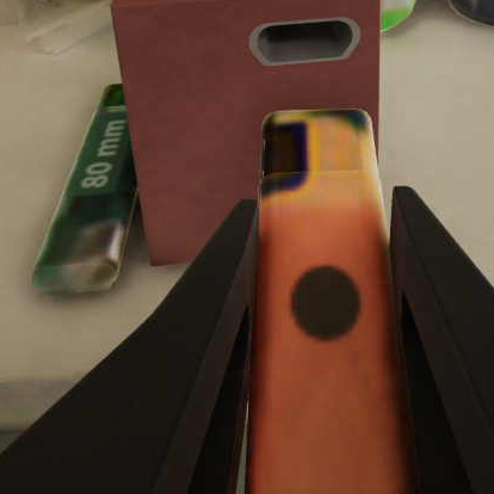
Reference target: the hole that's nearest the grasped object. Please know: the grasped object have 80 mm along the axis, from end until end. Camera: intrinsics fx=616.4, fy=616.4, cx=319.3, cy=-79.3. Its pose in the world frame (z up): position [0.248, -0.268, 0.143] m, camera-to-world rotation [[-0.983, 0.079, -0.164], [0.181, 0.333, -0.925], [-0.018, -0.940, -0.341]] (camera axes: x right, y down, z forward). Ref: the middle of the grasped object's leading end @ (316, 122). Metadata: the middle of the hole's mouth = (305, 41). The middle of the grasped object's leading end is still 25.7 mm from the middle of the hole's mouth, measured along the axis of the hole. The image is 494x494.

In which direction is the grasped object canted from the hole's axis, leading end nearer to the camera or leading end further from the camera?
Nearer

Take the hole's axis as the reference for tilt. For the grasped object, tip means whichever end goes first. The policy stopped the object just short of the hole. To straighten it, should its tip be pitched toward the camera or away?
Its tip should be pitched away from the camera.

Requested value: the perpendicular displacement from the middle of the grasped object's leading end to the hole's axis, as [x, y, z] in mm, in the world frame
[-0.4, 0.0, 3.6]

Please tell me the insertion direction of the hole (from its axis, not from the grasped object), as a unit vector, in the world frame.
[-0.06, -1.00, 0.00]

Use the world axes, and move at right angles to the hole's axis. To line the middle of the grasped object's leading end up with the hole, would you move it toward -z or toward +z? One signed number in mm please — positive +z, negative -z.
3.6

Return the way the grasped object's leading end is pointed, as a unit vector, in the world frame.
[-0.14, -0.96, 0.25]
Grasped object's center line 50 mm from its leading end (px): (330, 422)
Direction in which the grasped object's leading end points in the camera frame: [-0.04, -0.56, 0.83]
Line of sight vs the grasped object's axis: 52 degrees
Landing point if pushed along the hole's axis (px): (304, 54)
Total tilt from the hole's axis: 15 degrees
